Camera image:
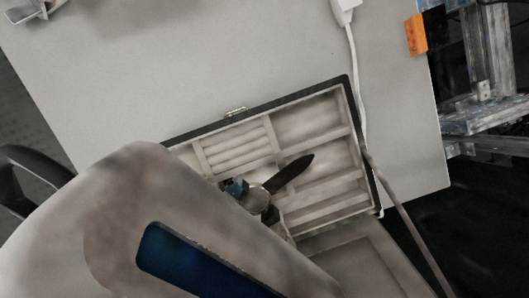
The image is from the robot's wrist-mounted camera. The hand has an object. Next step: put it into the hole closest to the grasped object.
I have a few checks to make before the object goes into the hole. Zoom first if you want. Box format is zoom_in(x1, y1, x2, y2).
zoom_in(190, 150, 330, 290)
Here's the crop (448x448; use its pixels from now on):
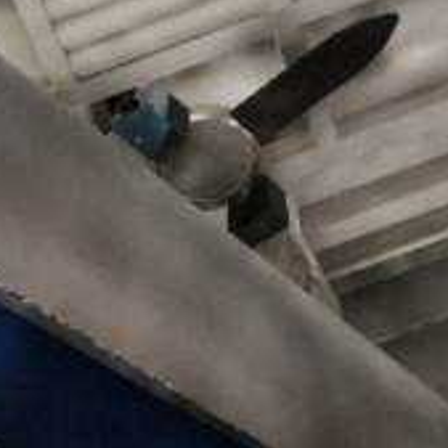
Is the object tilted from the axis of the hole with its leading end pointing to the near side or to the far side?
near side
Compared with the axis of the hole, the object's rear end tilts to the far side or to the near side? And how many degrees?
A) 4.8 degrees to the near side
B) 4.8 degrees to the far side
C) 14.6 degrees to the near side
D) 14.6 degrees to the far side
D
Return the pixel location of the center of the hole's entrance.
(205, 127)
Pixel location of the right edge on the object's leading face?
(257, 144)
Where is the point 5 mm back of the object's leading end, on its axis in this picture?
(205, 154)
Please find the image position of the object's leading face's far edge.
(204, 184)
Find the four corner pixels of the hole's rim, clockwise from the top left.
(87, 104), (277, 34), (318, 149), (136, 216)
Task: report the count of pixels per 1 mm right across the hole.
2.9
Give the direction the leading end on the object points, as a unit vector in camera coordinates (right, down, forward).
[-0.05, -0.41, 0.91]
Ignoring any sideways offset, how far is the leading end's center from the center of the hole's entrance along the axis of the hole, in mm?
11.1 mm
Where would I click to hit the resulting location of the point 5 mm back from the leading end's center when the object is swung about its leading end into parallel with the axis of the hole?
(205, 151)
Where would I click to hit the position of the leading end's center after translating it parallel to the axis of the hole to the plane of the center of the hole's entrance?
(206, 130)
